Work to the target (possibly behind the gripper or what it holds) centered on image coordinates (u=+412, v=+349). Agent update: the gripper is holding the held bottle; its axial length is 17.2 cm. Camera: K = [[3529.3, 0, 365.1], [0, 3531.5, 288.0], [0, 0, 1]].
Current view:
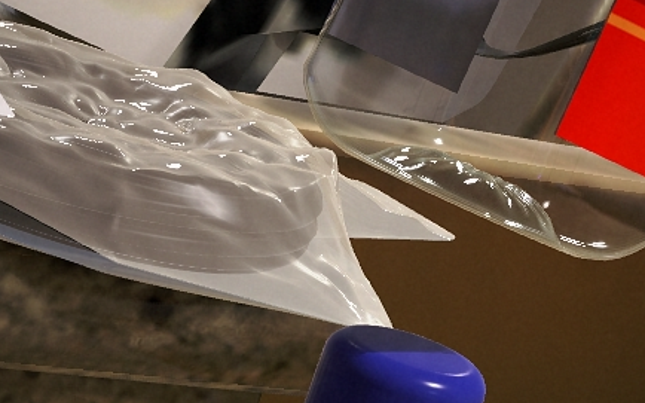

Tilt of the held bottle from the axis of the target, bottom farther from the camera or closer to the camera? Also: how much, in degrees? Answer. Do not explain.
11 degrees closer
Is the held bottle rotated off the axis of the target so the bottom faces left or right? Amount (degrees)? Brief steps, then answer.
Bottom at (461, 204)
30 mm back along its center line: (530, 51)
If it were straight, that would be at (512, 47)
The difference has a component of 19.0 px right
At about 5.62 px/mm, that's 19.0 / 5.62 = 3.4 mm
Its rear end leans asin(3.4 / 30) = 7° that way, so its bottom points left
=> 7 degrees left
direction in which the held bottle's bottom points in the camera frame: [-0.41, 0.91, 0.05]
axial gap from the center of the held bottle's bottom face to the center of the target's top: 28.1 mm
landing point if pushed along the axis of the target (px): (414, 348)
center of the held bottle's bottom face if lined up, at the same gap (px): (458, 204)
